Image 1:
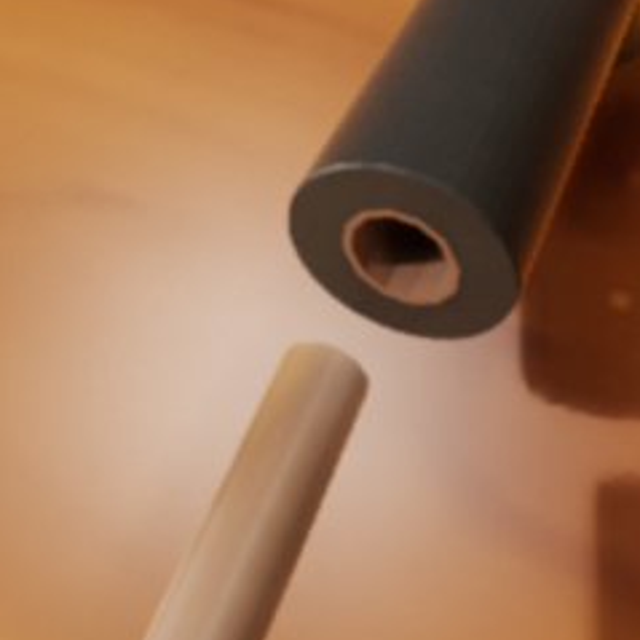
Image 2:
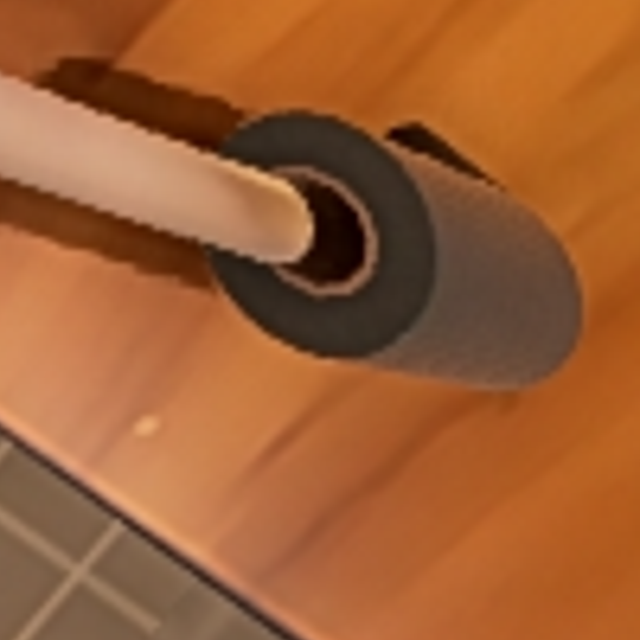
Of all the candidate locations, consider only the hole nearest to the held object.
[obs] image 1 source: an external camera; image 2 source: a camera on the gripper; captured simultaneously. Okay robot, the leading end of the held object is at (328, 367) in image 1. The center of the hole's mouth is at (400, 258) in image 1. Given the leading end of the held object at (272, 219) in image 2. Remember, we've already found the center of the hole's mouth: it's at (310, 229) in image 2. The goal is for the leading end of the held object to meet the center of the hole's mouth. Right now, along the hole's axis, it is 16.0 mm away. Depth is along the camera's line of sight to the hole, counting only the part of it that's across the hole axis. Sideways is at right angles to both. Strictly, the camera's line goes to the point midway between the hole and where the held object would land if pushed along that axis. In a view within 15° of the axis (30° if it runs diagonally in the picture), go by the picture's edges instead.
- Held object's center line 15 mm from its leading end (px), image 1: (260, 514)
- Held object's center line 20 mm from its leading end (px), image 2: (178, 188)
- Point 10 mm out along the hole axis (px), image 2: (275, 218)
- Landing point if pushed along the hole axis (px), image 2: (329, 237)
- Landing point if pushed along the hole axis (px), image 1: (392, 244)

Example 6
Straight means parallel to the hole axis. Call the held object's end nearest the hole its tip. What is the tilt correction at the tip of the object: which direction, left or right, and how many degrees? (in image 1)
Right, 3°

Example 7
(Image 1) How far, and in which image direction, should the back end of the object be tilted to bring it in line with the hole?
3° to the left

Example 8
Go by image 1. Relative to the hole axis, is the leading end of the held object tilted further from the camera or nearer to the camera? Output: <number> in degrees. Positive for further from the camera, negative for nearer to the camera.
-3

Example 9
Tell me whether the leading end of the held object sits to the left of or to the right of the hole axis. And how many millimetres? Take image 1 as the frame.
1.4 mm left

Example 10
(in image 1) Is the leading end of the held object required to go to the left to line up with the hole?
No

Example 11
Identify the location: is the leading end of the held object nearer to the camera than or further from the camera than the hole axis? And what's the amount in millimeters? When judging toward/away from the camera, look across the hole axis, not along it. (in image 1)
1.5 mm nearer

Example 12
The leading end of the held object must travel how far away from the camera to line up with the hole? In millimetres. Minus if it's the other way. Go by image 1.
1.5
